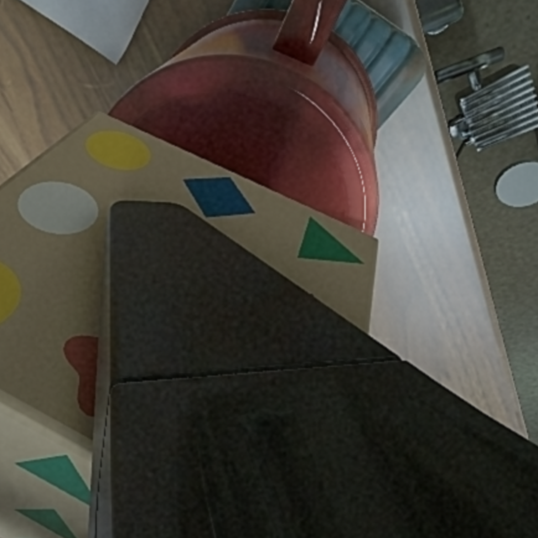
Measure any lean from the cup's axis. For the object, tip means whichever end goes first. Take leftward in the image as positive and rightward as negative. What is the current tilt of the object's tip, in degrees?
-3°
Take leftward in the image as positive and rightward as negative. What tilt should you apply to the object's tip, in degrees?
3°
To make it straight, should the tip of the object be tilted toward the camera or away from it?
The tip should be tilted 10° away from the camera.
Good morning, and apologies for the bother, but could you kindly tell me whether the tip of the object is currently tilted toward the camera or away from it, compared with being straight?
Toward
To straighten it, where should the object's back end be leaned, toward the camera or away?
It should be leaned toward the camera.
